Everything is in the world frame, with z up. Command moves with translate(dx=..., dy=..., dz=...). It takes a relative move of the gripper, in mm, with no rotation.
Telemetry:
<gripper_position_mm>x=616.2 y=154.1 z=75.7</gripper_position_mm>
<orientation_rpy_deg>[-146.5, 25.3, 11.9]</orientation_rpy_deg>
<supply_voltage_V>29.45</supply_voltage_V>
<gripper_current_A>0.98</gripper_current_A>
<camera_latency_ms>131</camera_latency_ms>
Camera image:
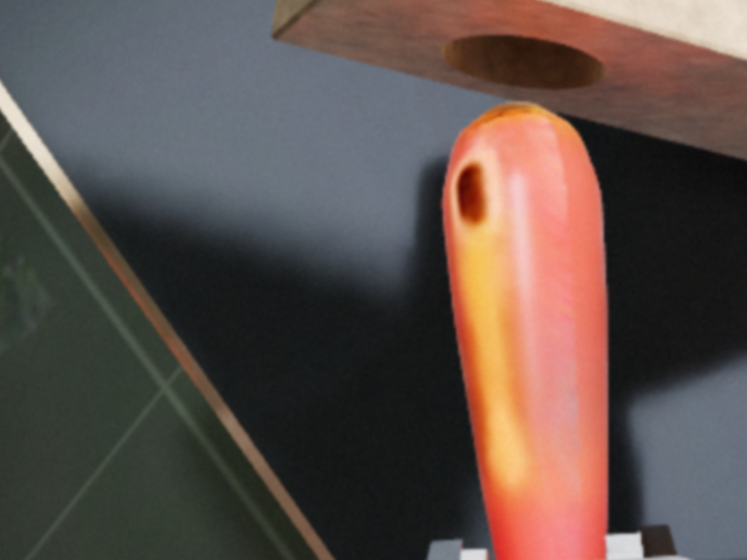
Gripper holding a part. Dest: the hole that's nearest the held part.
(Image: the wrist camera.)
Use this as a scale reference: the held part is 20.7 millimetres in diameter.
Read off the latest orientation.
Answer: [-146.5, 25.3, 11.9]
